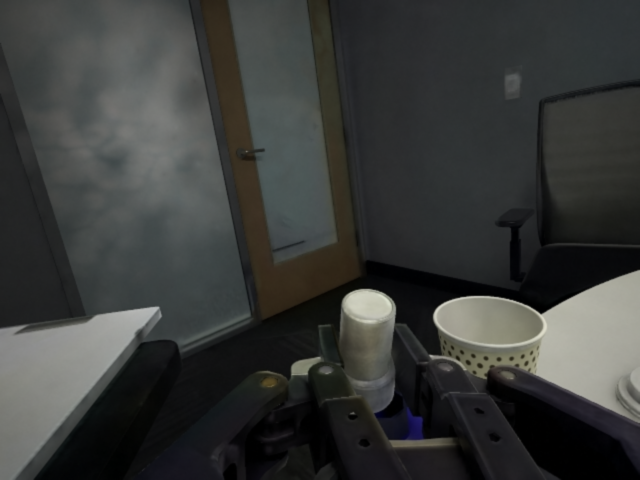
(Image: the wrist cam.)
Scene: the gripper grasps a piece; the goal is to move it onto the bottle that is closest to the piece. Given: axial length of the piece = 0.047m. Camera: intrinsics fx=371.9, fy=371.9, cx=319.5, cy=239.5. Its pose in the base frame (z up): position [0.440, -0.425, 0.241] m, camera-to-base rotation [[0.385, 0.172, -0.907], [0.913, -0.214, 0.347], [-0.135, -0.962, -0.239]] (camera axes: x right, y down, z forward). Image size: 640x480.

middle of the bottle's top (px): (381, 402)
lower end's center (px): (361, 386)
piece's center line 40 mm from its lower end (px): (367, 317)
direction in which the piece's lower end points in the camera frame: [-0.01, 0.88, 0.47]
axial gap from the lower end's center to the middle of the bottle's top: 0.0073 m
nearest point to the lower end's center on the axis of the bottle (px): (380, 388)
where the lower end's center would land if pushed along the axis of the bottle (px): (363, 400)
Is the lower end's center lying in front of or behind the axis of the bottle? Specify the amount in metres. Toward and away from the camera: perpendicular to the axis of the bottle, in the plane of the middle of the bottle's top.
behind, 0.0024 m
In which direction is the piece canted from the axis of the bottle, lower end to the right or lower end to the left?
left
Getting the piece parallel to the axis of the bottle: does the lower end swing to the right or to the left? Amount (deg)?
right, 8.9°
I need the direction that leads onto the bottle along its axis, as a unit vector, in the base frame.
[0.00, 0.00, -1.00]
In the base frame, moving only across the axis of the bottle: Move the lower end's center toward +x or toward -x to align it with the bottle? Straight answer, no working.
+x
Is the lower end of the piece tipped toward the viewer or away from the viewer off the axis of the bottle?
away
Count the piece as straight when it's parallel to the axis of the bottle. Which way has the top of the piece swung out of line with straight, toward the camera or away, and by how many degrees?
Toward the camera, 14.0°
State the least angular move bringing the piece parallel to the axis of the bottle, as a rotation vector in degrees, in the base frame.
[2, -16, 0]
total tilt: 16.5°
